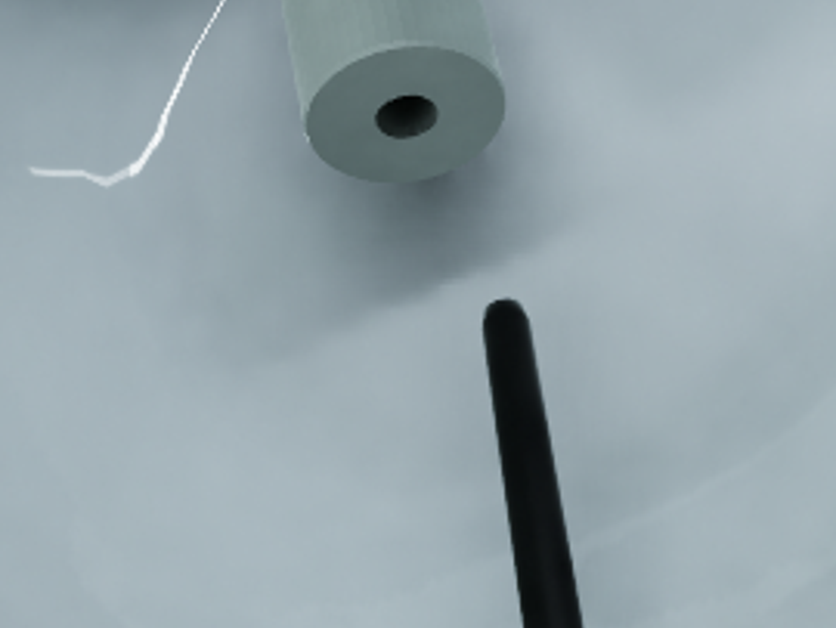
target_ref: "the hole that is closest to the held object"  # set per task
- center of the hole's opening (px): (406, 117)
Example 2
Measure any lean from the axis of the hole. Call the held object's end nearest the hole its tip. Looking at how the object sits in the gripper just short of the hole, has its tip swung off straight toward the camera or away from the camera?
Its tip has swung 3° toward the camera.
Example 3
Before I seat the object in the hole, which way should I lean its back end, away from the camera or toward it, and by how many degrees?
Toward the camera, by 3 degrees.
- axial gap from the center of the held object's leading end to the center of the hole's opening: 20.7 mm
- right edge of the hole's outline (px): (438, 110)
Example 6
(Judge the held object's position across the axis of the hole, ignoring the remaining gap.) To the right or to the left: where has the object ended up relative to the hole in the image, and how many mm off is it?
To the right, 4.2 mm
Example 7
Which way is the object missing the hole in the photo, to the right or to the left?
It's missing it to the right.
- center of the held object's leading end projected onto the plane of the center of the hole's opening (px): (456, 106)
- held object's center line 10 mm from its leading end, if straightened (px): (527, 410)
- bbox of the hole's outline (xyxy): [375, 95, 438, 138]
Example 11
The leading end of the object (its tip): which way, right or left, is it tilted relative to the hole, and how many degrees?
Right, 3°
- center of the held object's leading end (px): (502, 304)
